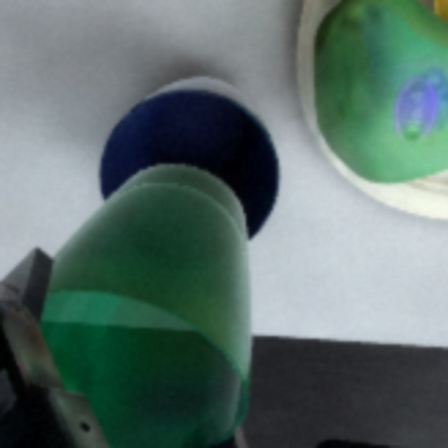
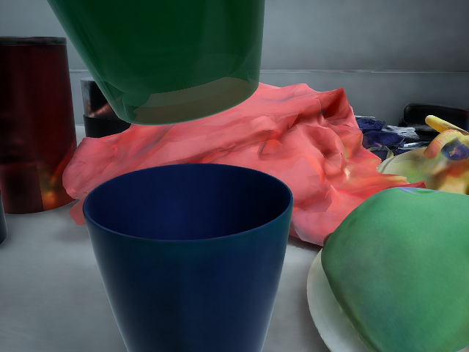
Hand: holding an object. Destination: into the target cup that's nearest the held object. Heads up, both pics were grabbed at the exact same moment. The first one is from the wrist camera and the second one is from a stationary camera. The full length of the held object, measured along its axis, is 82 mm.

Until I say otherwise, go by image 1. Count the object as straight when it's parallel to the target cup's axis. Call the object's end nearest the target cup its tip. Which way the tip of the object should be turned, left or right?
It should be turned to the left.
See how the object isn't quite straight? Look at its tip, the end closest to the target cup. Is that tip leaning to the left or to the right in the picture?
Right
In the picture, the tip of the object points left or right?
right
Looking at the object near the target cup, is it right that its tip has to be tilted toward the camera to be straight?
No
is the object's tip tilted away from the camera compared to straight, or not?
no
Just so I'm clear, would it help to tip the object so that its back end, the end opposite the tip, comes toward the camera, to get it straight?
Yes
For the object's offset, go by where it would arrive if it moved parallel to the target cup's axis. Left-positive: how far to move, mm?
0.8 mm
